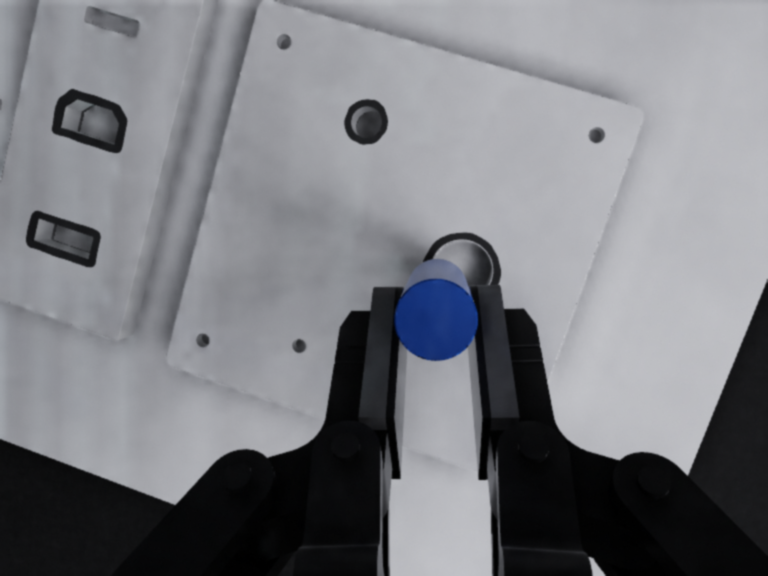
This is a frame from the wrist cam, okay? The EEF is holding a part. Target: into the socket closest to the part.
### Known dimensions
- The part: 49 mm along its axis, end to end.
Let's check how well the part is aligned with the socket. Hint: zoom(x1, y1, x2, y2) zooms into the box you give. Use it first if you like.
zoom(350, 180, 540, 370)
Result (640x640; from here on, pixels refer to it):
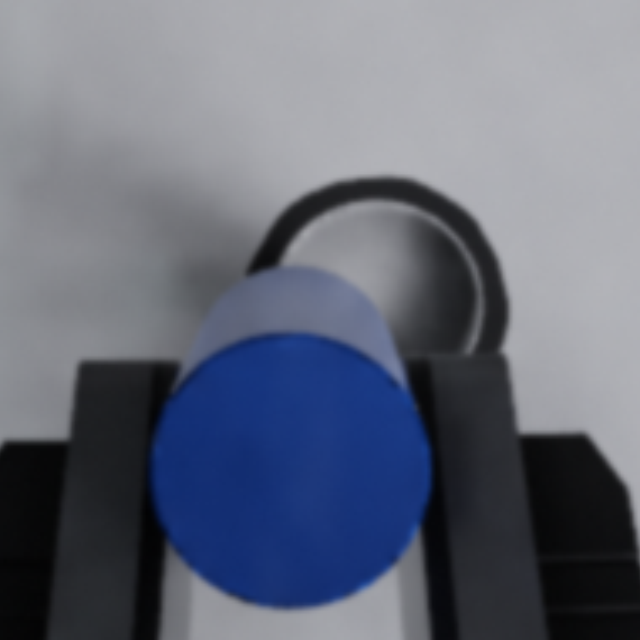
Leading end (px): (293, 364)
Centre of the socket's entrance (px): (375, 305)
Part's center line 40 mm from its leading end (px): (290, 446)
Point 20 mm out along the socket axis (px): (371, 326)
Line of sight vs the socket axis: 4.5 deg
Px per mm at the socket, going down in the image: 12.0
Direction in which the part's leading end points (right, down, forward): [0.09, -0.12, 0.99]

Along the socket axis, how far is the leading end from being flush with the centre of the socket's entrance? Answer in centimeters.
Hard to tell from nearly end-on: roughly 0.60 to 2.50 cm. A side view would settle it.
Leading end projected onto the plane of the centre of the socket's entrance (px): (299, 353)
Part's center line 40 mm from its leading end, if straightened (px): (259, 433)
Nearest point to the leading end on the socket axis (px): (373, 313)

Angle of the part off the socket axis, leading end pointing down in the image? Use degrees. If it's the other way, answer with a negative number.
-1.1

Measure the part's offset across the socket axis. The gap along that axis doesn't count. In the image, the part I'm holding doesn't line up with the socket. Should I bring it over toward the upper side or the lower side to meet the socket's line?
upper

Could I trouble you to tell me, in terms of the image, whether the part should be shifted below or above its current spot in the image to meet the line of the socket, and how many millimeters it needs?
Above, 4.2 mm

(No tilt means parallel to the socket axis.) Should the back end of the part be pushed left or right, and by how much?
Left, 2.7°
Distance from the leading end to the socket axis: 0.75 cm
